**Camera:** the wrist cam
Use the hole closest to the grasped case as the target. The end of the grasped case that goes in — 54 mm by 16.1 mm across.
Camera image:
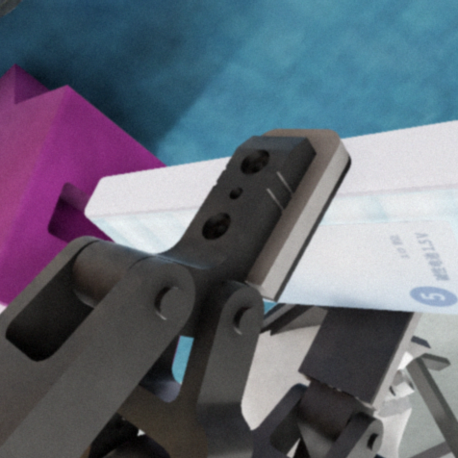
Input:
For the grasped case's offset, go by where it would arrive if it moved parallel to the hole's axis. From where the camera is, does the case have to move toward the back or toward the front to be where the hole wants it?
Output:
back
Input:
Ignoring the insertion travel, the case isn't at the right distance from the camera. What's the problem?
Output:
It's too close to the camera.
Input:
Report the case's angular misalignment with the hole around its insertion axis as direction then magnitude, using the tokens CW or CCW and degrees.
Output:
CW 9
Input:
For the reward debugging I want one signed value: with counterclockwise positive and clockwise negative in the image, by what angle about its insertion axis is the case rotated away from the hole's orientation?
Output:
-9°
